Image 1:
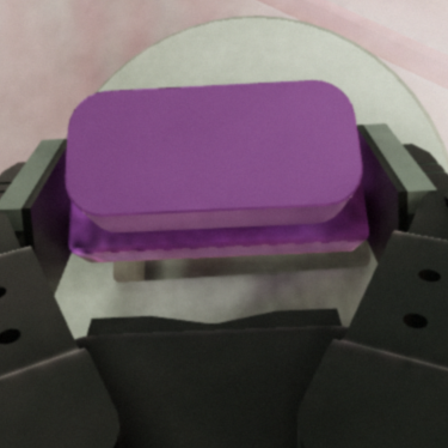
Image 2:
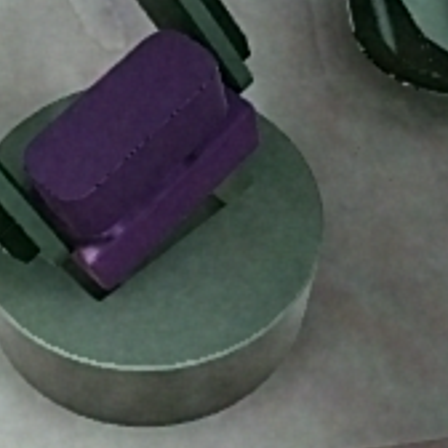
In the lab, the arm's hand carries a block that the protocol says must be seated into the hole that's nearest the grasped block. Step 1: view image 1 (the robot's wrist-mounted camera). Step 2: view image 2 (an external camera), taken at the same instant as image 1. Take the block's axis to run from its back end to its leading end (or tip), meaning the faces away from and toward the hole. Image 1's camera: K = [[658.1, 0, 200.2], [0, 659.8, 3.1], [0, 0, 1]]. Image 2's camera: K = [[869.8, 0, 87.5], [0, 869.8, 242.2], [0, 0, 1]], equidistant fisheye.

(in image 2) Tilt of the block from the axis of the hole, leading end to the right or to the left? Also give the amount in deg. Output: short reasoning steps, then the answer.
Leading end at (150, 184)
30 mm back along its center line: (127, 127)
If it were straight, that would be at (149, 114)
The difference has a component of 22.6 px to the left
At about 3.81 px/mm, that's 22.6 / 3.81 = 5.9 mm
Its back end leans asin(5.9 / 30) = 11° that way, so its leading end points to the right
Final answer: 11° right
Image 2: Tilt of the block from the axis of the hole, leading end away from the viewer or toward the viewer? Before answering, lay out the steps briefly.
Leading end at (150, 184)
30 mm back along its center line: (127, 127)
If it were straight, that would be at (149, 114)
The difference has a component of 10.7 px toward the viewer
At about 2.79 px/mm, that's 10.7 / 2.79 = 3.8 mm
Its back end leans asin(3.8 / 30) = 7° that way, so its leading end points away from the viewer
Final answer: away
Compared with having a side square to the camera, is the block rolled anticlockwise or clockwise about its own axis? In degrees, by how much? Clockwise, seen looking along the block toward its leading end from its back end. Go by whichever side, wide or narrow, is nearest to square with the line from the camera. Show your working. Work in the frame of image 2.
Across its leading end, its midline runs from (72, 259) to (225, 114)
Square to the camera, that would run from (50, 225) to (250, 144)
So it's rolled about 25° anticlockwise
Final answer: 25° anticlockwise
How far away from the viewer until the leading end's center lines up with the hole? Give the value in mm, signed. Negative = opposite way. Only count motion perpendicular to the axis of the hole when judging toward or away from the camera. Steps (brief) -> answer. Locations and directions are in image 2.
Image 2: leading end at (150, 184), hole at (144, 206)
Image 1: leading end at (216, 187), hole at (232, 206)
Let g be the gap along the axis, d the offset away from image 2's camera, and s the offset to the right in image 2
s ≈ 2.1 mm
In image 2 it looks 6.3 mm out along the axis: 0.6 g + 0.8 d - 0.01 s = 6.3
In image 1 it looks -0.7 mm across the axis (down is positive): 1.0 d + 0.04 s = -0.7
Solving: g = 11.6 mm, d = -0.8 mm
Final answer: +0.8
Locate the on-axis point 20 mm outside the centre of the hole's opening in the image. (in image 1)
(212, 187)
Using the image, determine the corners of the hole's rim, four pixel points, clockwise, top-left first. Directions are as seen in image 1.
(117, 155), (352, 129), (371, 266), (112, 282)
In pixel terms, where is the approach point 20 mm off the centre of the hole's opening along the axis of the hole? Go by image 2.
(143, 164)
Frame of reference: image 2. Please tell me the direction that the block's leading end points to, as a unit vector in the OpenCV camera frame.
[0.27, 0.44, 0.86]
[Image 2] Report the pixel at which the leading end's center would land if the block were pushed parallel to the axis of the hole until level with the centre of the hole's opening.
(151, 208)
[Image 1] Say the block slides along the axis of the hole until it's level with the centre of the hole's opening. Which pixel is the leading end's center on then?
(228, 198)
